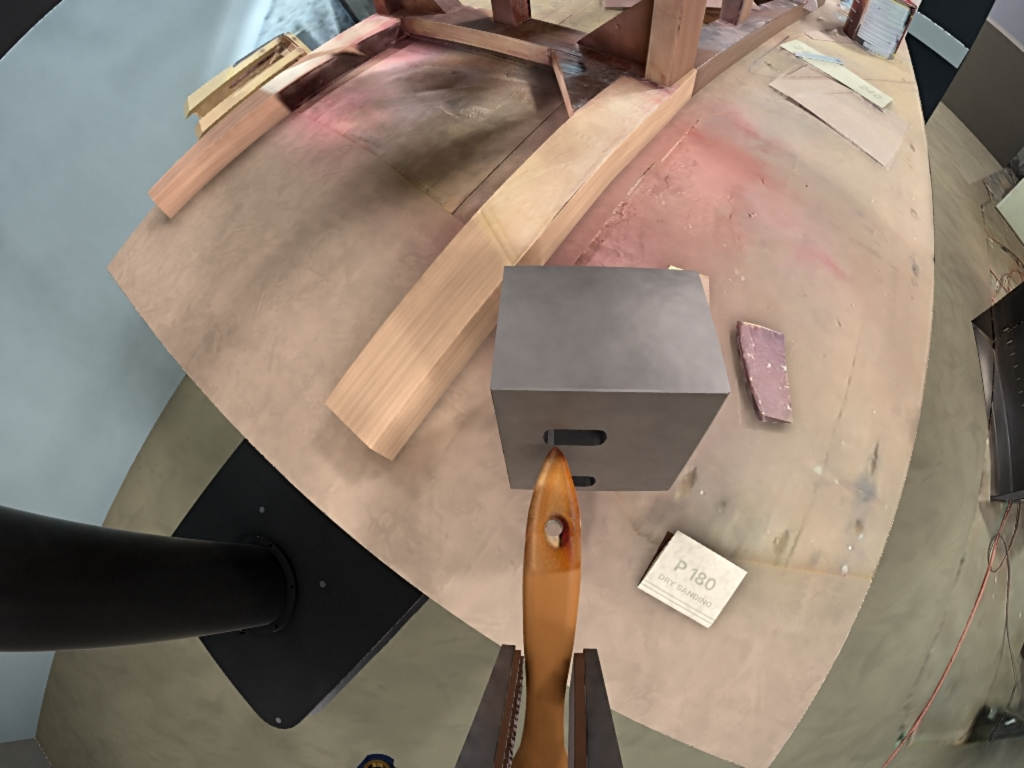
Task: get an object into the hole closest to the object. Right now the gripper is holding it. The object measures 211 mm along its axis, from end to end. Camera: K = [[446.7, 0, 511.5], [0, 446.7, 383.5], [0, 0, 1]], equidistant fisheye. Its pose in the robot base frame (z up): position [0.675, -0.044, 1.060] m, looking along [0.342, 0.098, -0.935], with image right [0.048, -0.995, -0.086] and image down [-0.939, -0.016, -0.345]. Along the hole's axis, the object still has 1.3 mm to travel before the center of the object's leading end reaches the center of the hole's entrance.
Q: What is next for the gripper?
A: Swing the object's tail end 5° to the near side, pivoting on its leading end. Shift the object 7.3 mm right and 6.2 mm to the near side. Then guide it straight in.
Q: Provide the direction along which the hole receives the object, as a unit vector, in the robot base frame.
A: [0.97, 0.00, -0.24]
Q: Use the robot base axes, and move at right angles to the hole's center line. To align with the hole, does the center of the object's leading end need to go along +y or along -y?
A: -y
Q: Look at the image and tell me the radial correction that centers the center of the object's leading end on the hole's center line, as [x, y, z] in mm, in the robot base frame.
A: [1.6, -7.1, 6.2]
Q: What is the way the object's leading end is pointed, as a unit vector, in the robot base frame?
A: [0.99, 0.00, -0.16]
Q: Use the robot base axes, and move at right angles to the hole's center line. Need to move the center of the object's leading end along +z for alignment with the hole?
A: yes
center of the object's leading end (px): (555, 448)
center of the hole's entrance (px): (574, 437)
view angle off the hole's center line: 63°
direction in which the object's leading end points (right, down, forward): [0.06, -0.87, 0.49]
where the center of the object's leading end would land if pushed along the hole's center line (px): (555, 445)
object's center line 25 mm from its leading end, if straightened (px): (553, 509)
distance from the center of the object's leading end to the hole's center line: 9.6 mm
